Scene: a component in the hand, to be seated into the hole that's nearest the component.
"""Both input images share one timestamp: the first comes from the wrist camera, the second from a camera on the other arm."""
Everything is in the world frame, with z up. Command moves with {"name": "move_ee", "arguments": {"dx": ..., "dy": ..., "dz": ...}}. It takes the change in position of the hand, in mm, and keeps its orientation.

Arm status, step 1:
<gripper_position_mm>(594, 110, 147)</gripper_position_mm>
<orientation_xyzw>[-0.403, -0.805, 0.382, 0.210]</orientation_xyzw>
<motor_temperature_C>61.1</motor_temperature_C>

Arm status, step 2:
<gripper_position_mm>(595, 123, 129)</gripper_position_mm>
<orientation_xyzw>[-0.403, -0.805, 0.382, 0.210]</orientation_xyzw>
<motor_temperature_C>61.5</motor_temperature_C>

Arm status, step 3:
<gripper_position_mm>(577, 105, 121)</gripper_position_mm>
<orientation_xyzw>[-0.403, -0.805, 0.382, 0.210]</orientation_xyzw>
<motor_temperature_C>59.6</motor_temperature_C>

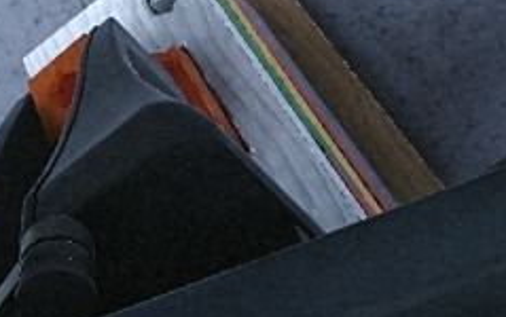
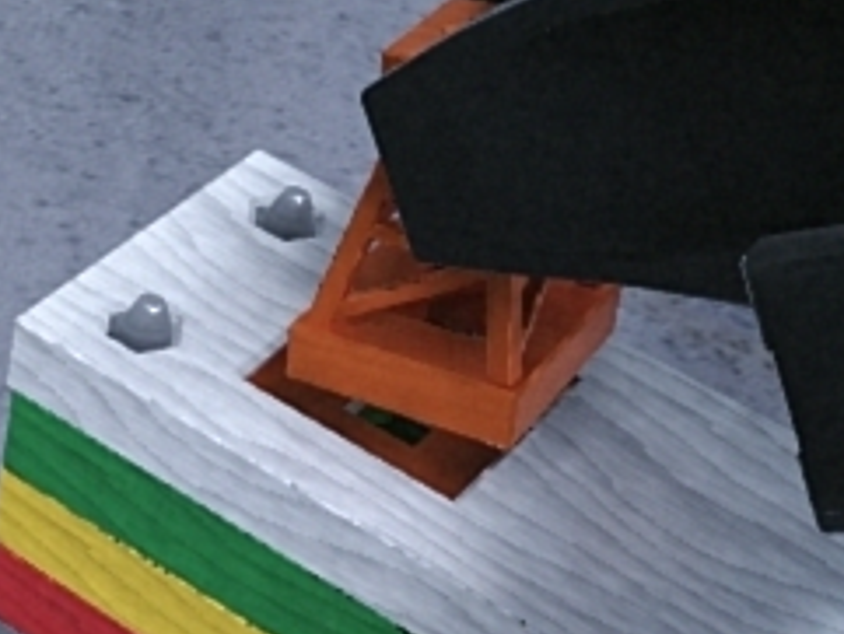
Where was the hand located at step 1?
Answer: (594, 110, 147)
